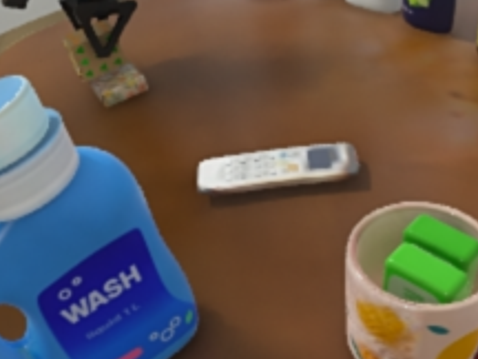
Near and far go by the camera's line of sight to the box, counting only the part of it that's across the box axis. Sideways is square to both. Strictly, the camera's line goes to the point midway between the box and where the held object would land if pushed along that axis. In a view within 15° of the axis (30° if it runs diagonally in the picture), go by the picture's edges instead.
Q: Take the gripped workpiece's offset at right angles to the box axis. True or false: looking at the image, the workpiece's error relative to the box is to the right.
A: False
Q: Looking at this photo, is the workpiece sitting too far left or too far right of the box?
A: It's sitting too far left.
